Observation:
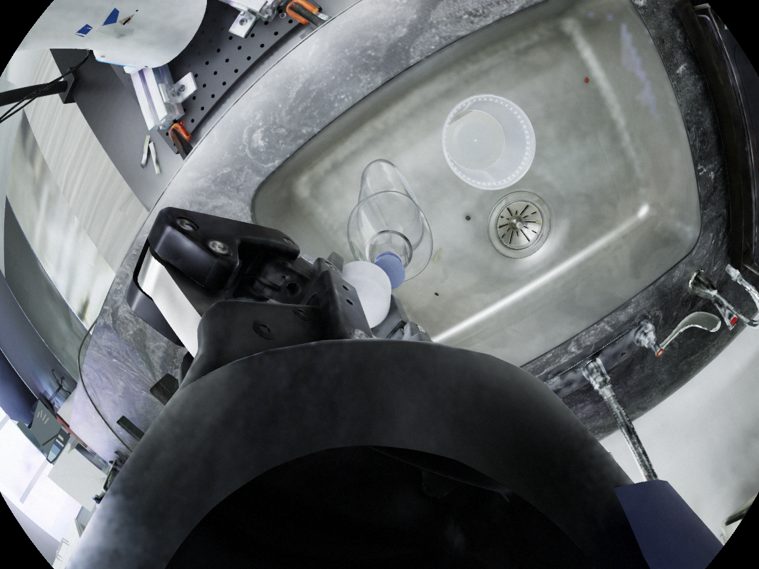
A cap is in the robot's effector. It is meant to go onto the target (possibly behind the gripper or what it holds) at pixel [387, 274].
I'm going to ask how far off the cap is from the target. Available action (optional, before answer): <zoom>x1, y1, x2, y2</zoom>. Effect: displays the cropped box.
<zoom>300, 220, 450, 370</zoom>
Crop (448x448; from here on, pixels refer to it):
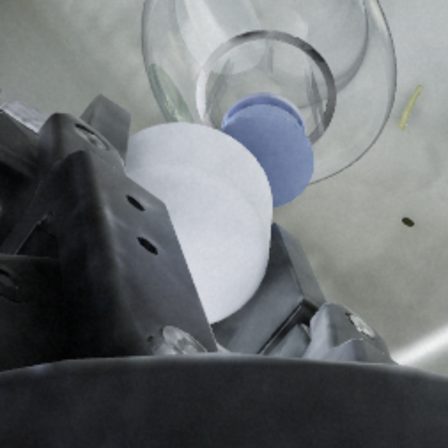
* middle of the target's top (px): (261, 163)
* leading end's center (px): (183, 203)
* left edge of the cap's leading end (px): (96, 190)
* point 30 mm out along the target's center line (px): (255, 246)
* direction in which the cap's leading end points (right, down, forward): [0.06, -0.46, 0.89]
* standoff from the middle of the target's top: 14.9 mm
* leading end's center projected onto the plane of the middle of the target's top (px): (192, 166)
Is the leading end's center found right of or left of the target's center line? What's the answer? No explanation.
left
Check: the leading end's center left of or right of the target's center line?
left
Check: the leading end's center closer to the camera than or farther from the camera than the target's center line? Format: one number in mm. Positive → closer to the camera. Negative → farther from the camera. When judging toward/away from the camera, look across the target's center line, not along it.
-2.8
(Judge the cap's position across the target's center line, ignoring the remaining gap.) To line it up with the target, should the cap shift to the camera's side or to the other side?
the camera's side
